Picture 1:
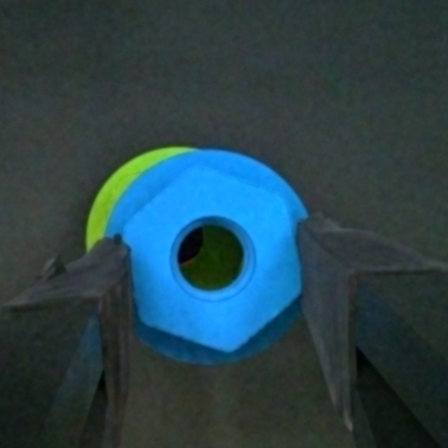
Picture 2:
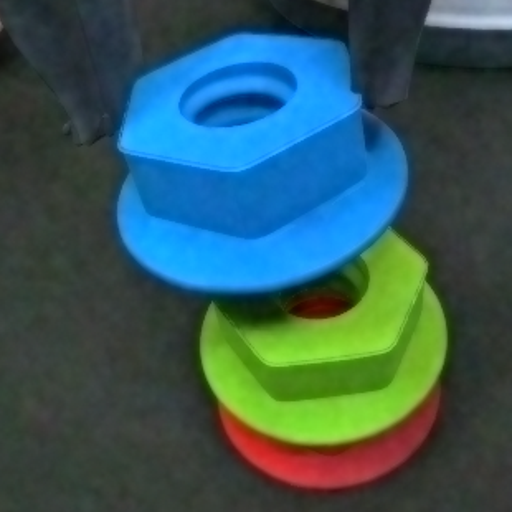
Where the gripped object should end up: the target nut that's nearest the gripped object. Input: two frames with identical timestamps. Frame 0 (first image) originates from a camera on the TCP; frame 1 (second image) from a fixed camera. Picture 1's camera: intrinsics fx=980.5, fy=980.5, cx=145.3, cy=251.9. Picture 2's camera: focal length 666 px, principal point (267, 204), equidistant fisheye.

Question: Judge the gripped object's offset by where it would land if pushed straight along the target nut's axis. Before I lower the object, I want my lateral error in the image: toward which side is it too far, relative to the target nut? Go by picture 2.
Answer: The left.

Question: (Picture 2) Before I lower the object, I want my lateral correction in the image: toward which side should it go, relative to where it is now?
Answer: The right.

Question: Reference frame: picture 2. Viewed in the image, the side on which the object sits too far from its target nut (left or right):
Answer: Left

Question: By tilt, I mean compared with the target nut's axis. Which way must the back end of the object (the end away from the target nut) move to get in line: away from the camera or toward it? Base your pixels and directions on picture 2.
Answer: Toward it

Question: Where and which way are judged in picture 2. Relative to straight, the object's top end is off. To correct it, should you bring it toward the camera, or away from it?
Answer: toward

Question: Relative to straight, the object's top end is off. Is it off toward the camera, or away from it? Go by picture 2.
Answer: away

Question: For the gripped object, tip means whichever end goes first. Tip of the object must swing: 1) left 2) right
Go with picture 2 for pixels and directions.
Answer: 1

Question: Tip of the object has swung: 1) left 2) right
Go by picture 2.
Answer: 2

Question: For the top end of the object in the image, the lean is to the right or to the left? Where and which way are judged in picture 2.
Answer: left

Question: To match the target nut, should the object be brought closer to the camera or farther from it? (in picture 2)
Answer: Closer
